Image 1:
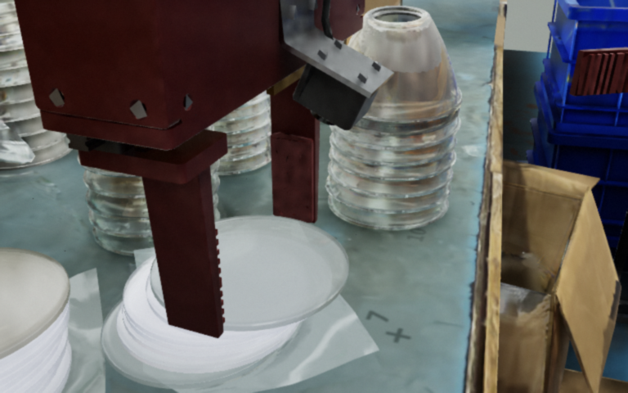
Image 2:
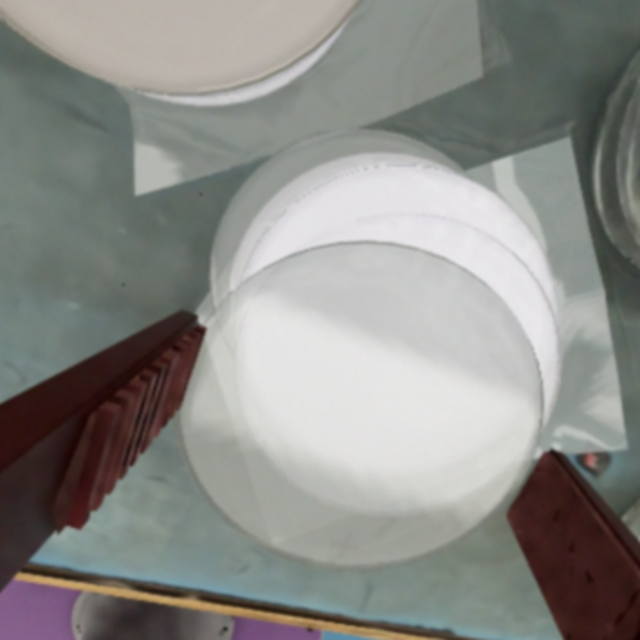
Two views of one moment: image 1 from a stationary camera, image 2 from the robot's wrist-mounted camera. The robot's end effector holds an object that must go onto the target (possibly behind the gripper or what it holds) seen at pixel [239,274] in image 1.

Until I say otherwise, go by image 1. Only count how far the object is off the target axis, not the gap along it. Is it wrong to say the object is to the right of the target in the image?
No
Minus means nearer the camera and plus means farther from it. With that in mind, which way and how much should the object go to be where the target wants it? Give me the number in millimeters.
+10.9 mm
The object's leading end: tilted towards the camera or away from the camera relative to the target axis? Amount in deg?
away, 1 degree
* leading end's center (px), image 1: (250, 267)
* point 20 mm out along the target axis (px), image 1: (236, 236)
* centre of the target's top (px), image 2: (402, 380)
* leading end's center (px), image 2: (363, 421)
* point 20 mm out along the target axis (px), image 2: (411, 415)
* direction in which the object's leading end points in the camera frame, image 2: [-0.06, -0.31, 0.95]
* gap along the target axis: 9.9 mm
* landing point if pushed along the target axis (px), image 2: (362, 404)
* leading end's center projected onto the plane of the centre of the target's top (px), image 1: (251, 286)
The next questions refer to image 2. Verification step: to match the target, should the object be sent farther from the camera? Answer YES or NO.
NO
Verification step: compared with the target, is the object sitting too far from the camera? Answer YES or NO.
YES
